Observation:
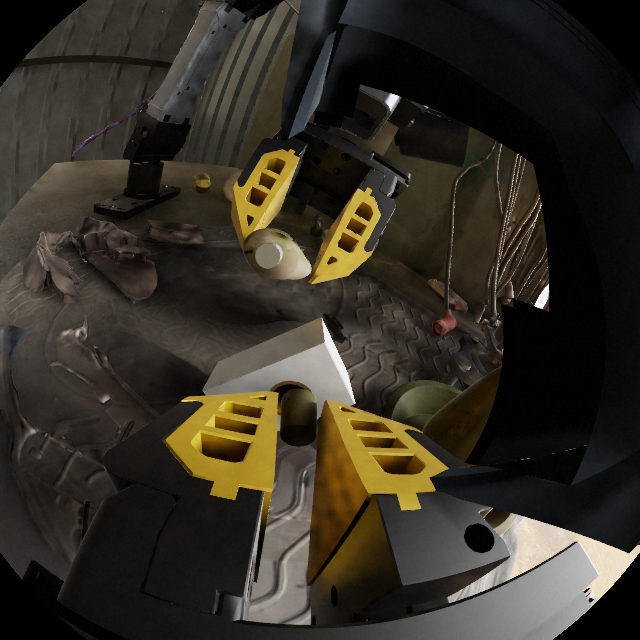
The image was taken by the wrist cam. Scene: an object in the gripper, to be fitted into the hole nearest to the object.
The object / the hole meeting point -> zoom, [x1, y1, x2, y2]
[240, 340, 350, 450]
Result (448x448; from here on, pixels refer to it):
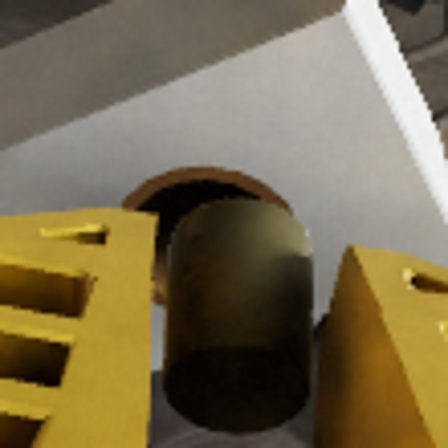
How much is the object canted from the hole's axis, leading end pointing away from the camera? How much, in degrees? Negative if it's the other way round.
-5
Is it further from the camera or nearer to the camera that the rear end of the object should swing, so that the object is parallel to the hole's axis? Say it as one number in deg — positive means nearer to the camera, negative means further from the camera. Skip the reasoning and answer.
5
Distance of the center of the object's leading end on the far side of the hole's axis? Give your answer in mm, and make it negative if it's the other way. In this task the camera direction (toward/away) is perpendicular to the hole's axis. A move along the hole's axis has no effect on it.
-3.9
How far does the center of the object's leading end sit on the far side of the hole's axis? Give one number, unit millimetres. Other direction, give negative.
-3.9
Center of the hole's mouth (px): (206, 245)
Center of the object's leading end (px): (241, 249)
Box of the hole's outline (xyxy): [127, 180, 286, 306]
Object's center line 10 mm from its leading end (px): (238, 325)
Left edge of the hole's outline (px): (125, 239)
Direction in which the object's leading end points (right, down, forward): [-0.04, -0.44, 0.90]
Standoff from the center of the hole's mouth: 5.4 mm
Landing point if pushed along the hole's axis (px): (242, 217)
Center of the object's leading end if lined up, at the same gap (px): (204, 279)
